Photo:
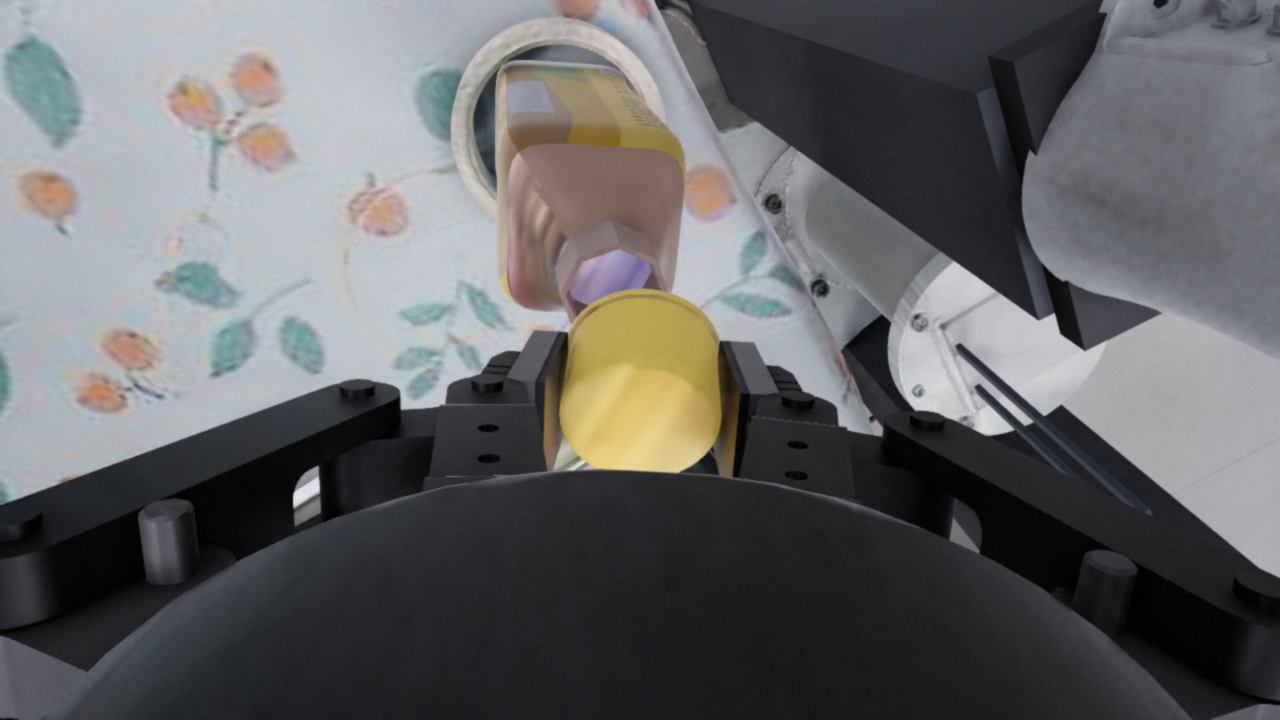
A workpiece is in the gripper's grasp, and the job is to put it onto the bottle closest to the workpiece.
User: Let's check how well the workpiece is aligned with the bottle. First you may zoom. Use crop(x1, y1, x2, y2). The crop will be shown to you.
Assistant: crop(490, 160, 780, 450)
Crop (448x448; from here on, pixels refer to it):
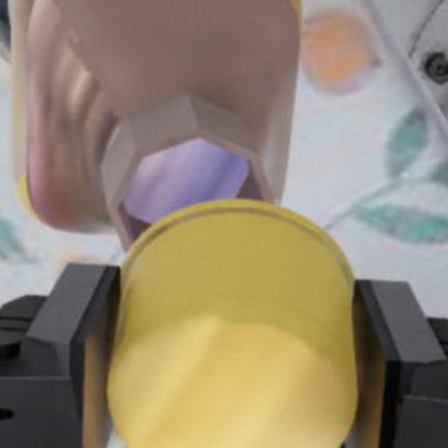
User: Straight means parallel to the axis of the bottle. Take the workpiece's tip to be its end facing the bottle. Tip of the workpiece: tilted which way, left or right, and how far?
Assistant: 13° to the right
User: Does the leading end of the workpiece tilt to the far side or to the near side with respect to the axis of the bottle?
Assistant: Near side
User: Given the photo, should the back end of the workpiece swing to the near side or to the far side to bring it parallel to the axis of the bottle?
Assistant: Near side
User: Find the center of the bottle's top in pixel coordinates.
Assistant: (193, 211)
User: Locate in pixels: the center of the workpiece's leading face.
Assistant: (236, 300)
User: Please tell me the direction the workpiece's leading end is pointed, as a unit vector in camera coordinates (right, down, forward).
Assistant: [0.03, -0.60, 0.80]
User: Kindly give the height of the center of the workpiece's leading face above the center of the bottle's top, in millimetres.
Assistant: 32.3 mm
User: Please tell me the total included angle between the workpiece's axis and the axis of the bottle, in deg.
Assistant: 14°
